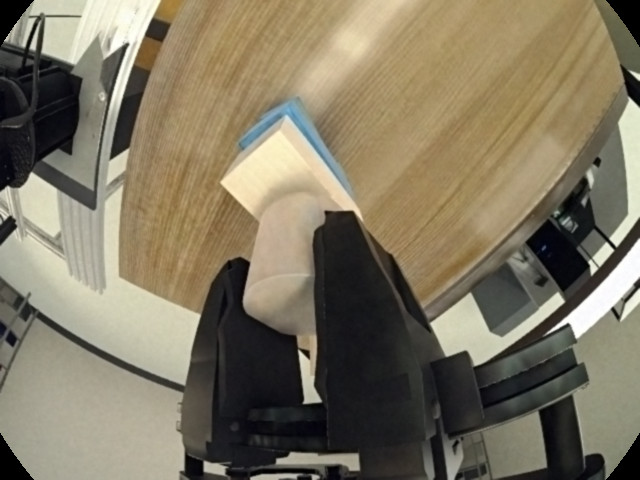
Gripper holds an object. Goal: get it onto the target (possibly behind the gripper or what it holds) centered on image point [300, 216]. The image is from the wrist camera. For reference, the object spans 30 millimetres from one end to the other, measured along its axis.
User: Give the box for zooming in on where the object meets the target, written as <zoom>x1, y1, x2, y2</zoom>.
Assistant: <zoom>120, 60, 440, 380</zoom>
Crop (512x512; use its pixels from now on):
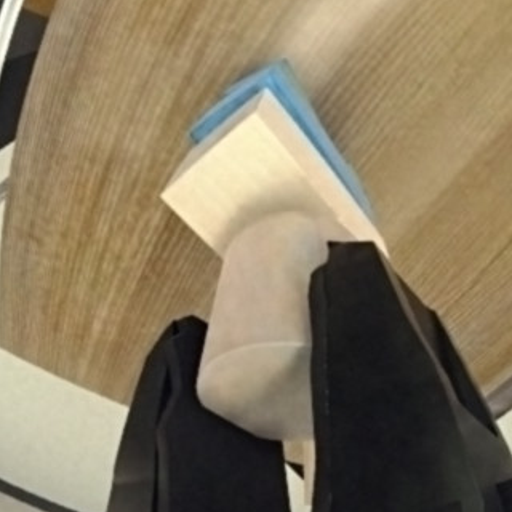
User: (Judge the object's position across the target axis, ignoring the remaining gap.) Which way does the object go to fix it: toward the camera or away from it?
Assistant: Away from the camera, 5.0 mm.
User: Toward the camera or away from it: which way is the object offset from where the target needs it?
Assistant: Toward
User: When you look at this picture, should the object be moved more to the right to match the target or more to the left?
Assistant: left
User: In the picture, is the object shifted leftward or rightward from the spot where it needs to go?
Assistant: It's shifted rightward.
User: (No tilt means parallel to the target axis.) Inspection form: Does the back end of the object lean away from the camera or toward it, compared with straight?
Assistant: The back end leans 5° away from the camera.
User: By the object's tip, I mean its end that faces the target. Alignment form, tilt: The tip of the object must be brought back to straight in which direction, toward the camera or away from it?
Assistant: The tip must be brought back 5° away from the camera.
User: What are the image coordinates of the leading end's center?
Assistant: [295, 270]
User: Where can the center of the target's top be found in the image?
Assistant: [288, 250]
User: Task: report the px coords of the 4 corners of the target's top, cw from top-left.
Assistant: [155, 194], [255, 111], [403, 300], [312, 347]
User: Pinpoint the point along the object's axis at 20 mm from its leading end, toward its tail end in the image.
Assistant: [292, 350]
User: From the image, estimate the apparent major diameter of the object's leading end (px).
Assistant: 143
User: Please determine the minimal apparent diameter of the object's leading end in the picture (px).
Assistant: 108
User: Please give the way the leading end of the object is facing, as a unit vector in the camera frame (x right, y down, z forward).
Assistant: [-0.01, -0.69, 0.72]
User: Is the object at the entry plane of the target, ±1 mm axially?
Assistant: No
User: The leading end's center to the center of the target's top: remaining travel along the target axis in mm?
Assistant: 14.8 mm
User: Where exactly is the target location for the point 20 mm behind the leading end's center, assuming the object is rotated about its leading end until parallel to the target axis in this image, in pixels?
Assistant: [294, 342]
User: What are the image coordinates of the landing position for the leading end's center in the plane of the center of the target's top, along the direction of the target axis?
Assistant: [296, 232]
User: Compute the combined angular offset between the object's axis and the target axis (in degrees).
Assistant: 5
